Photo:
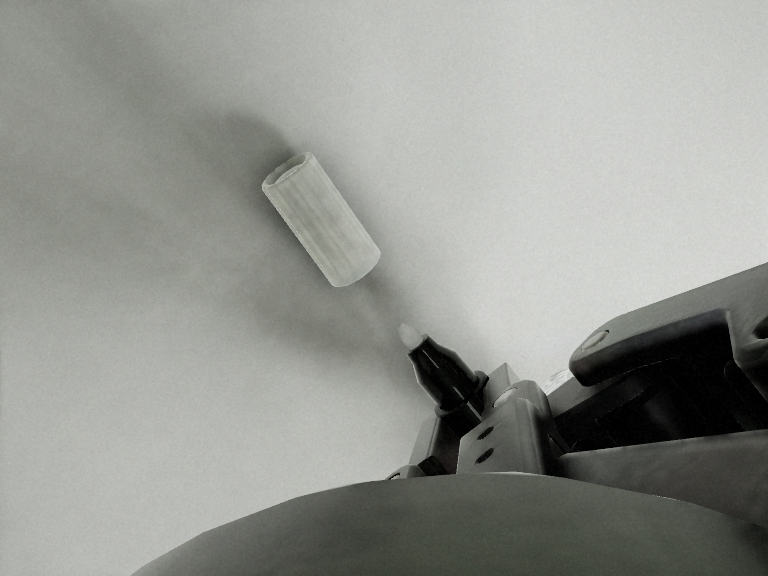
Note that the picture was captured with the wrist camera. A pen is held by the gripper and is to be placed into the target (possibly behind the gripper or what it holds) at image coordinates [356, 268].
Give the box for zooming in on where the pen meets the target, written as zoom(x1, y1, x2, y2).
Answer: zoom(260, 210, 500, 450)
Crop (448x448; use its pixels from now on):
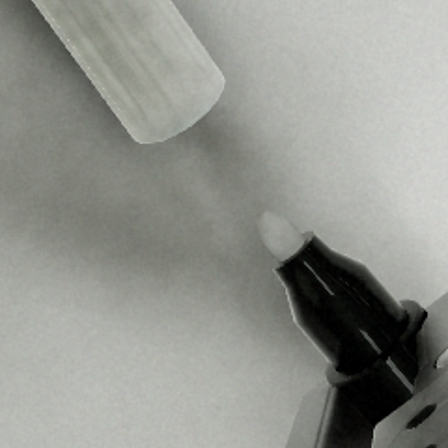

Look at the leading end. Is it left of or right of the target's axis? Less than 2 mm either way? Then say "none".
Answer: none

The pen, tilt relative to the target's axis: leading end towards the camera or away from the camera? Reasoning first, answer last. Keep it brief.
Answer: Leading end at (260, 212)
20 mm back along its center line: (365, 333)
If it were straight, that would be at (341, 327)
The difference has a component of 24.7 px towards the camera
At about 4.7 px/mm, that's 24.7 / 4.7 = 5.3 mm
Its back end leans asin(5.3 / 20) = 15° that way, so its leading end points away from the camera
Answer: Away

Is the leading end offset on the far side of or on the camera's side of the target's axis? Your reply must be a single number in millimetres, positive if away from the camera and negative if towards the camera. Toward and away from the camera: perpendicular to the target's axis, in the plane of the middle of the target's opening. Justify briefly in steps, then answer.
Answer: Leading end at (260, 212), target at (179, 108)
Gap along the axis ≈ 12.8 mm
Pushed straight in, it lands at (203, 133)
Its miss has a component of 34.1 px towards the camera
Scale that way ≈ 3.44 px/mm
Offset = 34.1 / 3.44 = 9.9 mm
Answer: -9.9

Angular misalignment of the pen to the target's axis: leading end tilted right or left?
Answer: Left

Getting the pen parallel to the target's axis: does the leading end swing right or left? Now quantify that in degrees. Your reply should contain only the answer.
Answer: Right, 5°

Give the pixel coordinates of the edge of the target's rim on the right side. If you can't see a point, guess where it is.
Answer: (218, 80)

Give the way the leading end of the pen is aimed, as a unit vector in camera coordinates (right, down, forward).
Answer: [-0.64, -0.74, -0.18]

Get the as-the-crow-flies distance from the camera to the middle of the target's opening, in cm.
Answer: 16.7 cm

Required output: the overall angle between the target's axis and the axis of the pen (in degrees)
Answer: 16°
